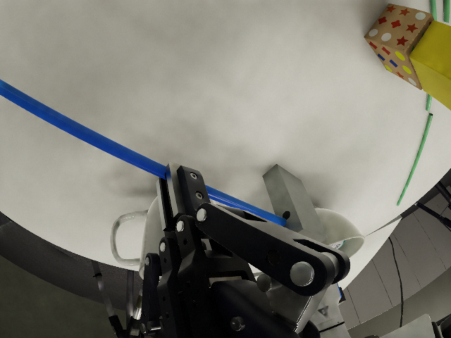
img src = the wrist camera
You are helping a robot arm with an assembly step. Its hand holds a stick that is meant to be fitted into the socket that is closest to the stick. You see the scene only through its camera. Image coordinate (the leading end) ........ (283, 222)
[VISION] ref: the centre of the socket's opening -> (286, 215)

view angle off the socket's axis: 39.5°
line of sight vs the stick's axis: 38.5°
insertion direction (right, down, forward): [0.76, 0.40, 0.51]
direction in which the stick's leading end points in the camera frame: [0.75, 0.40, 0.52]
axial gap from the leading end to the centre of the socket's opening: 1 mm
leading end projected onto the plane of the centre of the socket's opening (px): (284, 222)
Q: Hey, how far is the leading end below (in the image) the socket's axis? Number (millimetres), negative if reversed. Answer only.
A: 7
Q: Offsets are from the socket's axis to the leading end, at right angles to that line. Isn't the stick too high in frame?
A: No
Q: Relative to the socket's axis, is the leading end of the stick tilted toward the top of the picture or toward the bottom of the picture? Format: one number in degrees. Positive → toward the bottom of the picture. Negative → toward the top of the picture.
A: 0.3
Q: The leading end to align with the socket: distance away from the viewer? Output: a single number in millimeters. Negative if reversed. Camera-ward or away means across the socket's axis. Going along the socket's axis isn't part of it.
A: 1
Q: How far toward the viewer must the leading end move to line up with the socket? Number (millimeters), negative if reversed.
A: -1
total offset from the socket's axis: 7 mm
